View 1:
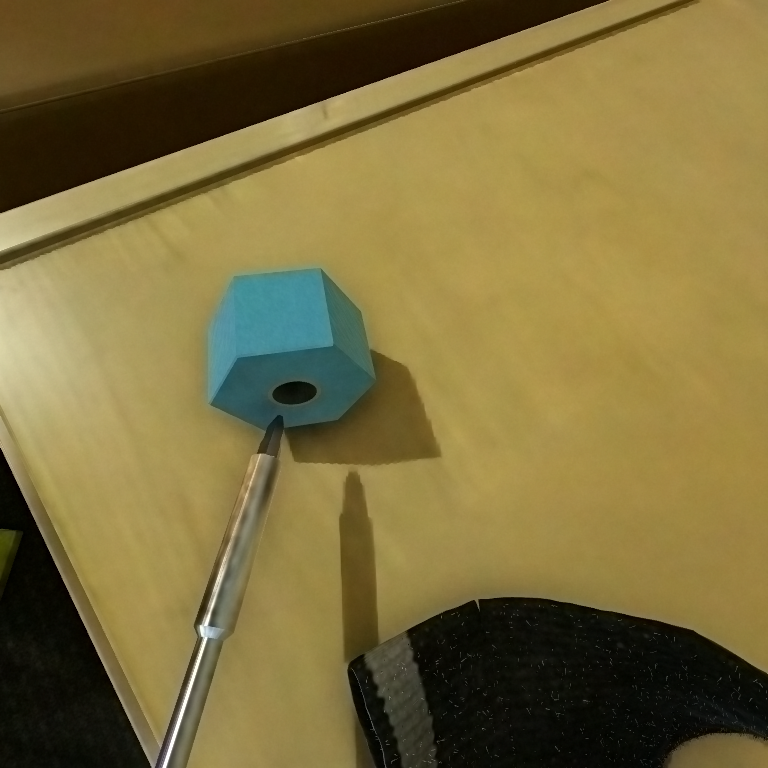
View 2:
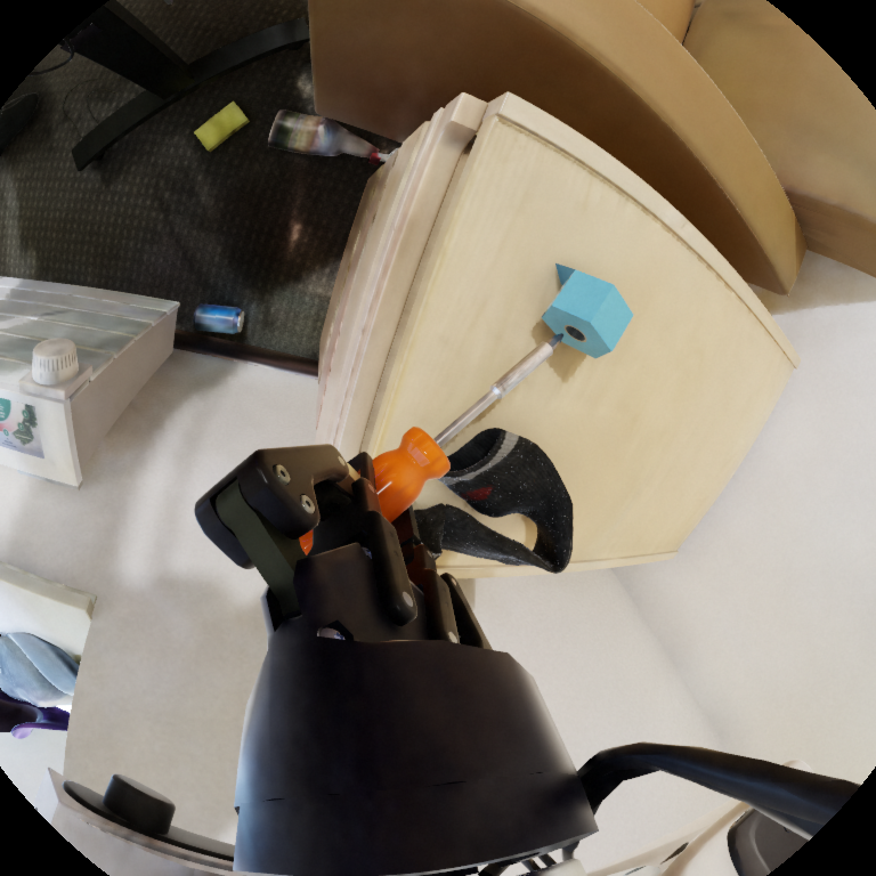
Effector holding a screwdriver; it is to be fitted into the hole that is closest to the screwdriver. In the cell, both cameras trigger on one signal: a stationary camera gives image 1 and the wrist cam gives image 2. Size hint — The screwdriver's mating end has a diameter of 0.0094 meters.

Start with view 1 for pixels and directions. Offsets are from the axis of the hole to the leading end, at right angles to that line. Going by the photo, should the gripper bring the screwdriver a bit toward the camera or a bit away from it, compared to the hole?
A bit toward the camera, 3.6 mm.

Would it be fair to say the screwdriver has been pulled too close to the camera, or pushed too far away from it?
pushed

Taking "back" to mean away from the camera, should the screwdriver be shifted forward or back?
forward

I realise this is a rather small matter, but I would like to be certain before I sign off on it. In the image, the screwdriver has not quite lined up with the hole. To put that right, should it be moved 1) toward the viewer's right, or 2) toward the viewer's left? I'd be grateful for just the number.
1

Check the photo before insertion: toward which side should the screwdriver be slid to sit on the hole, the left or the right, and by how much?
The right, 5.1 mm

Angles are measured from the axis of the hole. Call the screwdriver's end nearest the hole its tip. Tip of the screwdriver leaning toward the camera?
No

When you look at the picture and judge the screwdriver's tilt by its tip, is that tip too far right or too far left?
The tip is too far right.
